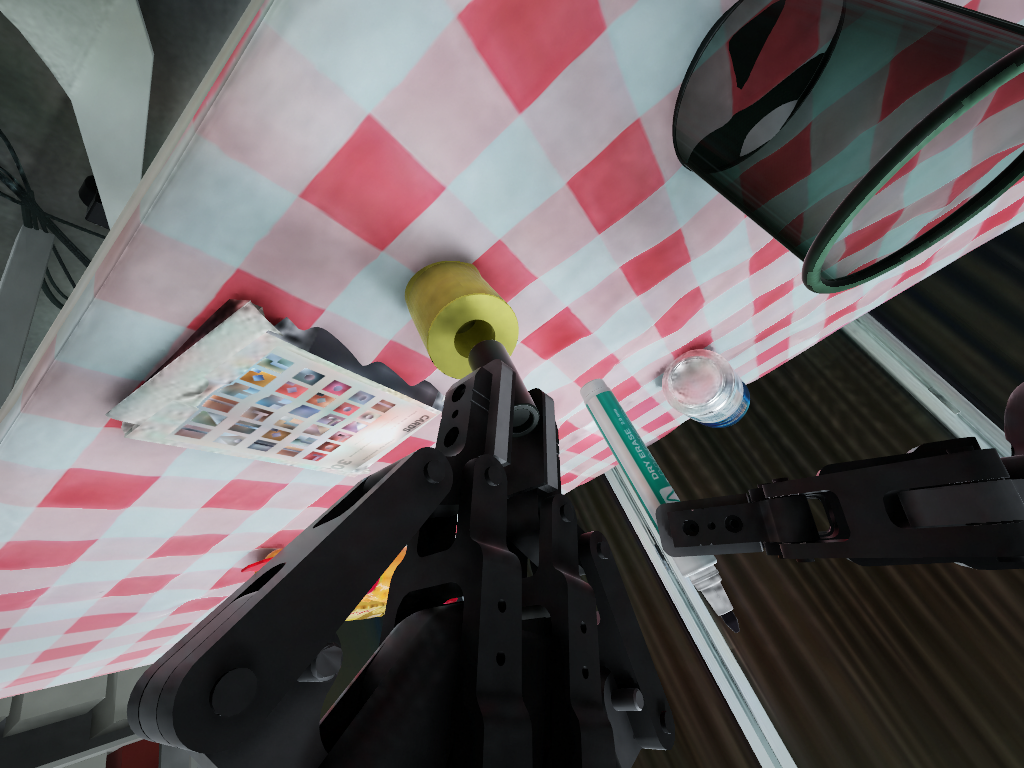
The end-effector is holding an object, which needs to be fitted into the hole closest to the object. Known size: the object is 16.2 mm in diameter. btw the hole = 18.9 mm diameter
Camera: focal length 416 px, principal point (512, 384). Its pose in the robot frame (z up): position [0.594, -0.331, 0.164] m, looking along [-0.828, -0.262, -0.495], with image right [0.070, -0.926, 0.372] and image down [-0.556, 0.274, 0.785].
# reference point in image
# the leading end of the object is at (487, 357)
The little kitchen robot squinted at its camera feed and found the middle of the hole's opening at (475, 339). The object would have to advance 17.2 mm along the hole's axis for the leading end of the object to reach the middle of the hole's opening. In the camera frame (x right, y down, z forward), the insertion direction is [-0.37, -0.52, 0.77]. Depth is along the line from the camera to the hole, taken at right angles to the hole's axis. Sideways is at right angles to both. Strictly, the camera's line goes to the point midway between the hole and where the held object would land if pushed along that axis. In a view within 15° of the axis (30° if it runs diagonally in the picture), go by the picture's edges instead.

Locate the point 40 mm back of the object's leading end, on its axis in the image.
(516, 415)
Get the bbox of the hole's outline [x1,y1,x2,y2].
[454, 319, 495, 358]
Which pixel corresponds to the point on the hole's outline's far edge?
(485, 354)
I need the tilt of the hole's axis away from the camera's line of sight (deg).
32.0 degrees
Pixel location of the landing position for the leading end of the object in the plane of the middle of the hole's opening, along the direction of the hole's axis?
(474, 338)
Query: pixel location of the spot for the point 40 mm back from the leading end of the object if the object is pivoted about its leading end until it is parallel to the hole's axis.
(526, 414)
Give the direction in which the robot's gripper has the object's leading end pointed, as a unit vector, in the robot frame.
[-0.39, -0.09, -0.92]
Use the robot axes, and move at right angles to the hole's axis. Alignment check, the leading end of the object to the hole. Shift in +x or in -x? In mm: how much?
-x, 0.4 mm
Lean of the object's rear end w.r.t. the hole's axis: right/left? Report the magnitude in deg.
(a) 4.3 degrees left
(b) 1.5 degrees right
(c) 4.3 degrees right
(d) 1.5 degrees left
a
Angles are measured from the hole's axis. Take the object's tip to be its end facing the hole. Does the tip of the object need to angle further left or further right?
Further left
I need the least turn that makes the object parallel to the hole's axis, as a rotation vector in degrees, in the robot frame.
[5, -1, -2]
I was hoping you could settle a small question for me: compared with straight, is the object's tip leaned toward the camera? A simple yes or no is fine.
No
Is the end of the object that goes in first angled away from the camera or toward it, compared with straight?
away
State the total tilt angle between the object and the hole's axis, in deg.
5.3 degrees
